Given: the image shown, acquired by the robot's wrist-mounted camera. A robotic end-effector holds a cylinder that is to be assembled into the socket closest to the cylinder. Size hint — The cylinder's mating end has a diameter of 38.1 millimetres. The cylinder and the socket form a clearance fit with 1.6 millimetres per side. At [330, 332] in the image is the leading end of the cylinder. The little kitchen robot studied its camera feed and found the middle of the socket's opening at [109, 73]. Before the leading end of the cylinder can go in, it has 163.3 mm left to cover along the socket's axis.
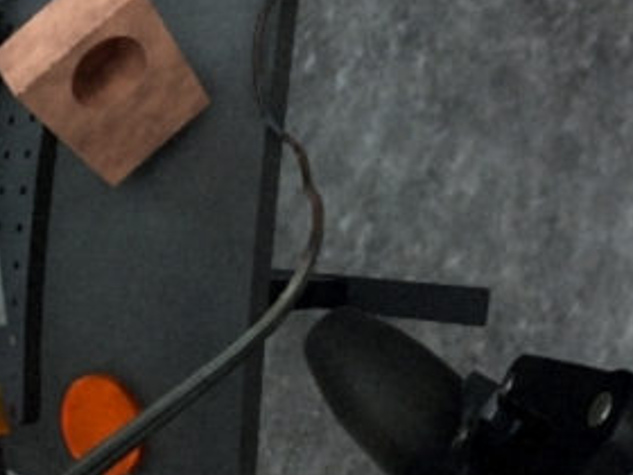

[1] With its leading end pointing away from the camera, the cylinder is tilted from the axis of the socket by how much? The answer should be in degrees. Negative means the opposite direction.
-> 18
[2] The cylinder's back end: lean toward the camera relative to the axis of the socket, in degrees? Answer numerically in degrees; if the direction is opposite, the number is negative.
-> 18
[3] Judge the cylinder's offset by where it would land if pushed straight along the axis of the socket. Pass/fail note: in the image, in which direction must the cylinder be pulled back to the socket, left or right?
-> Right
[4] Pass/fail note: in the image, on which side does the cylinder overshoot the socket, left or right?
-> Left
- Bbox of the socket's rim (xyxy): [71, 36, 146, 109]
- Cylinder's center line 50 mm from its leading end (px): [425, 429]
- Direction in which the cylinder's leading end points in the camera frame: [-0.60, -0.53, 0.60]
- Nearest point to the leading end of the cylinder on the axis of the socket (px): [336, 326]
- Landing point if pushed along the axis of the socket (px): [104, 78]
